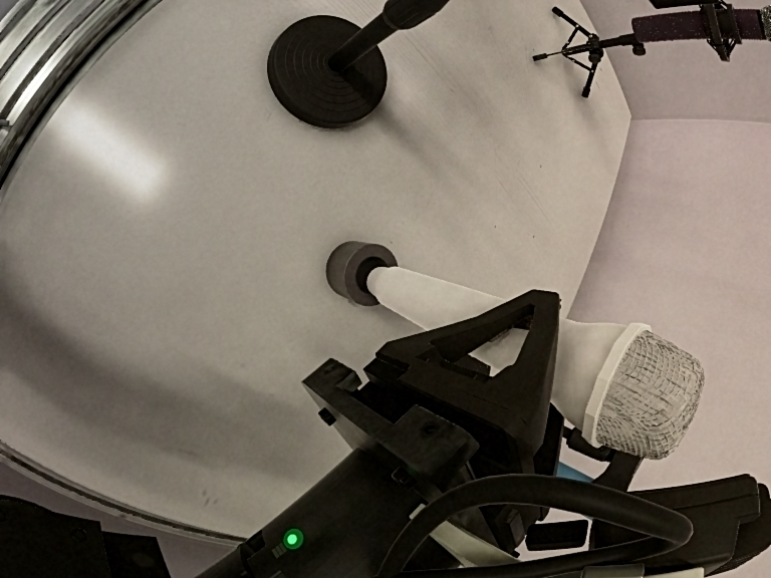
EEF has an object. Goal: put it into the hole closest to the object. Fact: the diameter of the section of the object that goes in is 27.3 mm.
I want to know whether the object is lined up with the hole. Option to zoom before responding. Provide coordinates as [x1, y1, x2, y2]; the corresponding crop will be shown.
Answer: [330, 190, 490, 350]
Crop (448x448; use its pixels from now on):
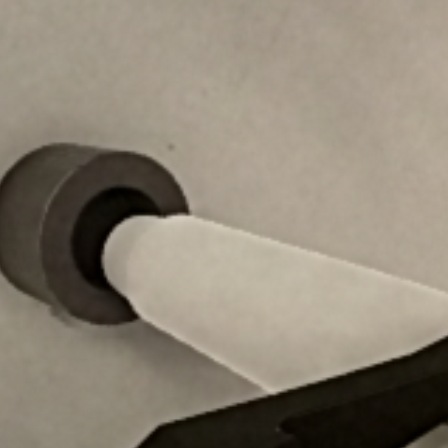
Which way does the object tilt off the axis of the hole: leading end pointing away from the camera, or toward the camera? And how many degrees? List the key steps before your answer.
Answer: Leading end at (138, 255)
50 mm back along its center line: (229, 294)
If it were straight, that would be at (242, 288)
The difference has a component of 10.1 px toward the camera
At about 3.1 px/mm, that's 10.1 / 3.1 = 3.3 mm
Its rear end leans asin(3.3 / 50) = 4° that way, so its leading end points away from the camera
Answer: Away, 4 degrees
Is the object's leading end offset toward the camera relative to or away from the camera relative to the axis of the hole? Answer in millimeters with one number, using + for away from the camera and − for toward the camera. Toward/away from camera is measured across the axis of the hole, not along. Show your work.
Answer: Leading end at (138, 255), hole at (119, 239)
Gap along the axis ≈ 3.6 mm
Pushed straight in, it lands at (131, 253)
Its miss has a component of 16.1 px away from the camera
Scale that way ≈ 2.88 px/mm
Offset = 16.1 / 2.88 = 5.6 mm
Answer: 5.6
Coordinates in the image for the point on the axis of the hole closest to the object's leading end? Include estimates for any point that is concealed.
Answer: (125, 241)
